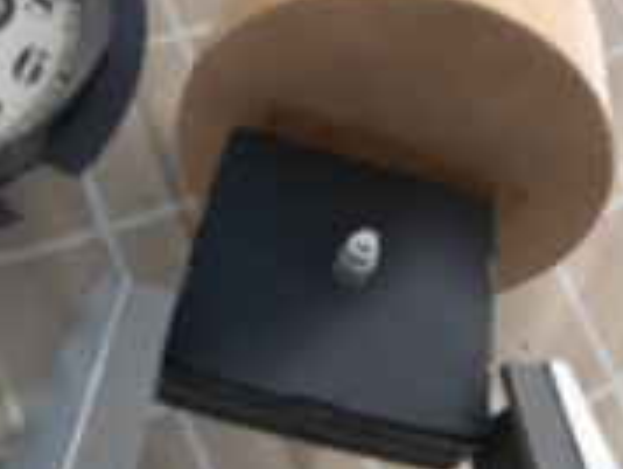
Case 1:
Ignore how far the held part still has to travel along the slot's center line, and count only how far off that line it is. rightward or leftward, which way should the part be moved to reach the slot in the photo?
rightward
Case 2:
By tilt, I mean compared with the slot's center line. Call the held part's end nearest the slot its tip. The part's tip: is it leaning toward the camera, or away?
toward
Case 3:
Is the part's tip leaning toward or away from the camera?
It's leaning toward the camera.
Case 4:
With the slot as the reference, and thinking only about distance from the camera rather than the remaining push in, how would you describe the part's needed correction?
Further from the camera
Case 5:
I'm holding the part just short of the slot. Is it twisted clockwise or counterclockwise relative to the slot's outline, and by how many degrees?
Counterclockwise, 4 degrees.
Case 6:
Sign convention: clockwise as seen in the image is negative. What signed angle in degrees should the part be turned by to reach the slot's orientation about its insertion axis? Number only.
-4
